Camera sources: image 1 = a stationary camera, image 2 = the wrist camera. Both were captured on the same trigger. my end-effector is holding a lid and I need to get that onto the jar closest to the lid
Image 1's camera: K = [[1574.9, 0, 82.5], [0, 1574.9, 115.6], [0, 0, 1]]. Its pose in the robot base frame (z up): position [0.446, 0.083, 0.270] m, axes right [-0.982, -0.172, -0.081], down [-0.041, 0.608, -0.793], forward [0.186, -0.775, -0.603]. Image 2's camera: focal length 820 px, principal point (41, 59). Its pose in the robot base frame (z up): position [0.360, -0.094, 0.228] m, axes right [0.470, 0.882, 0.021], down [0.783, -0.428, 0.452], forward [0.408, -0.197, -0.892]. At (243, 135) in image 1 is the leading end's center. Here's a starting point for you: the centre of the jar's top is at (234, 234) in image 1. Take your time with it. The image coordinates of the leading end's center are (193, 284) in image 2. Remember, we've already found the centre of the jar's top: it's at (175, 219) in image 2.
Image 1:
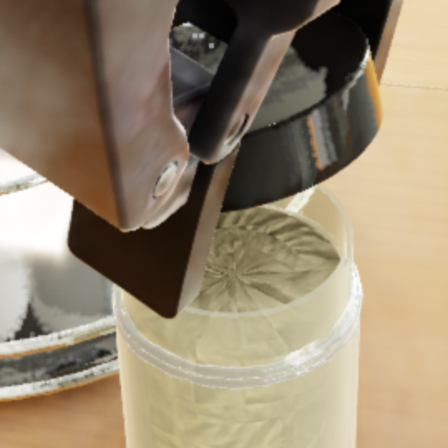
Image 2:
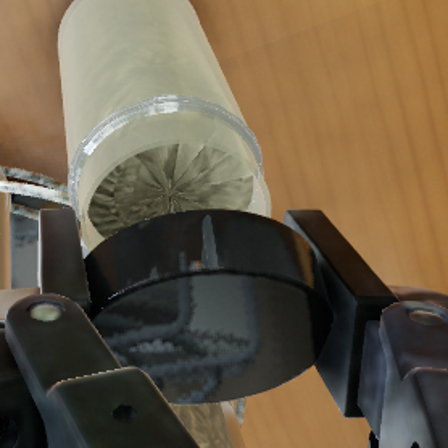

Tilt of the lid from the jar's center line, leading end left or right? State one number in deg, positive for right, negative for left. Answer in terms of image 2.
4
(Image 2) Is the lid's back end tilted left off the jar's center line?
Yes
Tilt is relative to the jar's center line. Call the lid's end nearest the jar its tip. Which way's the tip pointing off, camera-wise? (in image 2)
Toward the camera.
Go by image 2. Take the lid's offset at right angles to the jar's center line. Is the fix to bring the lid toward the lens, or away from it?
Away from the lens, 2.2 mm.
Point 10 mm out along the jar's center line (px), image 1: (232, 189)
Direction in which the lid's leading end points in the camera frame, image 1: [0.27, 0.85, 0.45]
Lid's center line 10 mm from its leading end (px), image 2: (202, 333)
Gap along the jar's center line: 21.9 mm
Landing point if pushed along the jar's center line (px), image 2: (174, 211)
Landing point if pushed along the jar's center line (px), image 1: (246, 237)
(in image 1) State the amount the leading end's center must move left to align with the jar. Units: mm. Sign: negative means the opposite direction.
2.1
